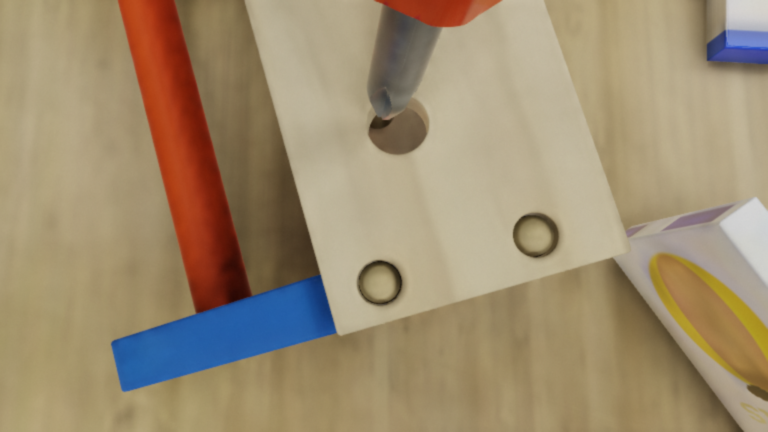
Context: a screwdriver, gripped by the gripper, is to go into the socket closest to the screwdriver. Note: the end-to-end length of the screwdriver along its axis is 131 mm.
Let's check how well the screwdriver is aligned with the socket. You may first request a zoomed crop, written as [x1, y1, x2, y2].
[310, 50, 450, 190]
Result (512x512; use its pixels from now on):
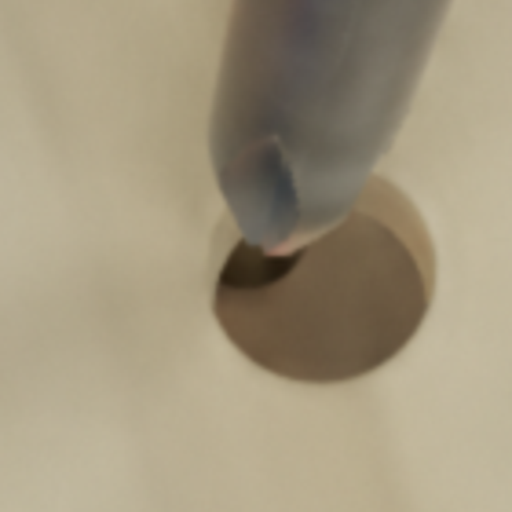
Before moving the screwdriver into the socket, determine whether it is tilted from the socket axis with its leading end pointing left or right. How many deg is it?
9° left
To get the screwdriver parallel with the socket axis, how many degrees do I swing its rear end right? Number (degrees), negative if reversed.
-9
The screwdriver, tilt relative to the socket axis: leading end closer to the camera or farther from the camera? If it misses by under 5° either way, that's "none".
closer
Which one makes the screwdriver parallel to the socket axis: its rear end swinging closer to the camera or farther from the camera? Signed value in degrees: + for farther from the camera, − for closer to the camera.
-6
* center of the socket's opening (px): [320, 269]
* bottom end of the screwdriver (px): [273, 225]
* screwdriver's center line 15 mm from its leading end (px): [307, 109]
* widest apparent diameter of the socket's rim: 228 px
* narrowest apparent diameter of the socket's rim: 219 px
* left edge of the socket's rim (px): [206, 274]
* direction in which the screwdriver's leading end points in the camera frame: [-0.12, 0.23, 0.97]
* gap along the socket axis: 7.7 mm
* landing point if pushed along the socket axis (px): [276, 262]
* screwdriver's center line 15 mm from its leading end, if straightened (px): [266, 139]
